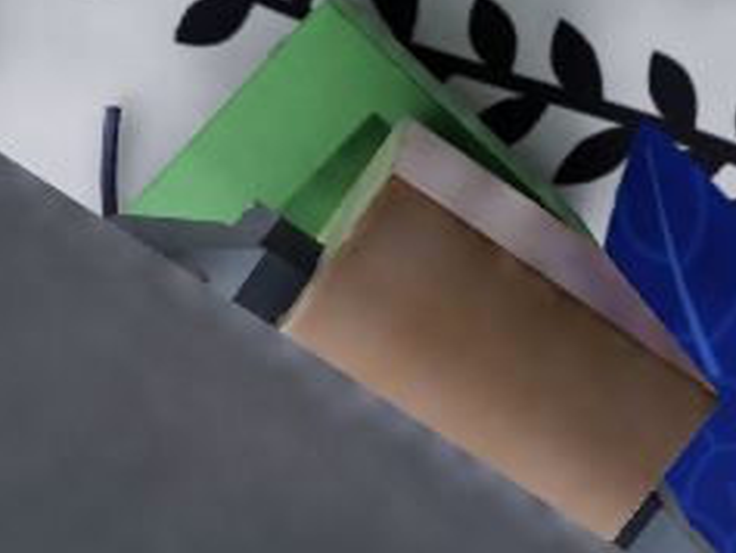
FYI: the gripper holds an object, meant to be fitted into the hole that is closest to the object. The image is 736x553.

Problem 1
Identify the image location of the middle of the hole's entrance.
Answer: (379, 282)
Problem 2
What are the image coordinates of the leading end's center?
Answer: (434, 281)
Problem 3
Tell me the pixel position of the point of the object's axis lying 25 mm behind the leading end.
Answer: (437, 335)
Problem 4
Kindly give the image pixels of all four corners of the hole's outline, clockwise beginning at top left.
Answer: (373, 110), (553, 276), (384, 436), (199, 289)
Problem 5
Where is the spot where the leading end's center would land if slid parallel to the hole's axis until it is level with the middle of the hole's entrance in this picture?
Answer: (433, 267)
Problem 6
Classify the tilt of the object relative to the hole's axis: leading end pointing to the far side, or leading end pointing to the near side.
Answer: Far side
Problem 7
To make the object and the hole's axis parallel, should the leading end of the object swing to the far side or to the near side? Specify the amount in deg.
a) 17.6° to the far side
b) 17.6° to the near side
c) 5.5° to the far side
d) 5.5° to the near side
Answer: d
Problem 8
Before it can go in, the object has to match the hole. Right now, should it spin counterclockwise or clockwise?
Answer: clockwise
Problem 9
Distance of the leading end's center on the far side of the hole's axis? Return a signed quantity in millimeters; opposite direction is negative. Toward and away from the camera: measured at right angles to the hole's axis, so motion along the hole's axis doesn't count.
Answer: -4
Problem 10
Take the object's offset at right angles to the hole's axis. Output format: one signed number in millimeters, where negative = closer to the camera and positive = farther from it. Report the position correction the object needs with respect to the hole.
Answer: 4
